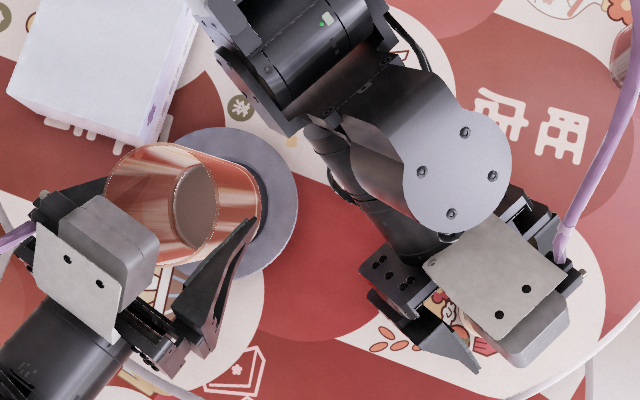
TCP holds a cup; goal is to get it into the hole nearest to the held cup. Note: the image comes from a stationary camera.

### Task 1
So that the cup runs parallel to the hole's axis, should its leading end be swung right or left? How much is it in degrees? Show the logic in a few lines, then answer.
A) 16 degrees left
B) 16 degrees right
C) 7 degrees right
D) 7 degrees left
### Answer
Leading end at (216, 207)
50 mm back along its center line: (187, 206)
If it were straight, that would be at (210, 200)
The difference has a component of 22.8 px left
At about 1.69 px/mm, that's 22.8 / 1.69 = 13.5 mm
Its back end leans asin(13.5 / 50) = 16° that way, so its leading end points right
Final answer: A
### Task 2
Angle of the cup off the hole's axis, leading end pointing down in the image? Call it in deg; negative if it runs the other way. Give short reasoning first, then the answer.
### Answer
Leading end at (216, 207)
50 mm back along its center line: (187, 206)
If it were straight, that would be at (210, 200)
The difference has a component of 5.6 px down in the image
At about 1.67 px/mm, that's 5.6 / 1.67 = 3.4 mm
Its back end leans asin(3.4 / 50) = 4° that way, so its leading end points up in the image
Final answer: -4
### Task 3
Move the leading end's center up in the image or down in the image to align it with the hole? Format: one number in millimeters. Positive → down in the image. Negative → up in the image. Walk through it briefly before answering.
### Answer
Leading end at (216, 207), hole at (220, 203)
Gap along the axis ≈ 12.9 mm
Pushed straight in, it lands at (218, 209)
Its miss has a component of 5.8 px down in the image
Scale that way ≈ 1.46 px/mm
Offset = 5.8 / 1.46 = 4.0 mm
Final answer: -4.0
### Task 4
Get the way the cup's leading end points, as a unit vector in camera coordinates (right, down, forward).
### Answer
[0.21, 0.03, 0.98]
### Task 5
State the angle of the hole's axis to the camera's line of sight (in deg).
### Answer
7
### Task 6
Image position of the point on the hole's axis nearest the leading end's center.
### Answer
(219, 201)
